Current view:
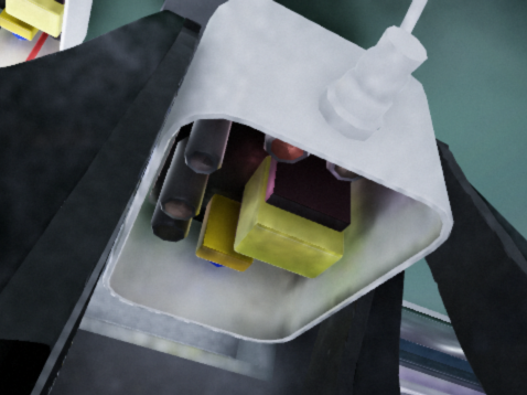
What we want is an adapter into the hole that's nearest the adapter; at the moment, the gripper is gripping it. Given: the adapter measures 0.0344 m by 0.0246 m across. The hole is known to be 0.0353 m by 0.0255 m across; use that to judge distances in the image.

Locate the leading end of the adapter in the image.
(204, 266)

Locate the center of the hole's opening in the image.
(189, 276)

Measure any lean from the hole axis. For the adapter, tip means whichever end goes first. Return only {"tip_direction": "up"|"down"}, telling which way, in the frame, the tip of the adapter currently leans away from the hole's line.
{"tip_direction": "down"}

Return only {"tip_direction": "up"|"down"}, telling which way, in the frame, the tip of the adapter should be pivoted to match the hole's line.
{"tip_direction": "up"}

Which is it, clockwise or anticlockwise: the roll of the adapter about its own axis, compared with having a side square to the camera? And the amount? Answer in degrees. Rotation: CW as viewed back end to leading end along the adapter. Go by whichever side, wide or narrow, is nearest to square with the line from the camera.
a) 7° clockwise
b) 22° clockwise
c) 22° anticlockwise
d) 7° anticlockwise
c

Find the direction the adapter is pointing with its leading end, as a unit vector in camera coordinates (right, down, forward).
[-0.42, 0.51, 0.75]

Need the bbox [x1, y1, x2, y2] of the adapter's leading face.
[112, 192, 276, 346]

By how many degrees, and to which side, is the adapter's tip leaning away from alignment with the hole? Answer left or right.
3 degrees, left

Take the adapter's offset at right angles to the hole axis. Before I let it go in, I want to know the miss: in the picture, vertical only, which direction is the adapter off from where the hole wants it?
Up

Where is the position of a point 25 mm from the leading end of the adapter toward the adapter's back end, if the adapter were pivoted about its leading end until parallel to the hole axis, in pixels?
(251, 213)

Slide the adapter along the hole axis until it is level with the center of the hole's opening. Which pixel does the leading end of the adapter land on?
(200, 270)

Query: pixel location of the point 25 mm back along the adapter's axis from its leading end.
(259, 197)

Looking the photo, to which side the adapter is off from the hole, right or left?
Right

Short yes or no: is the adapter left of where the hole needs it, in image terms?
No
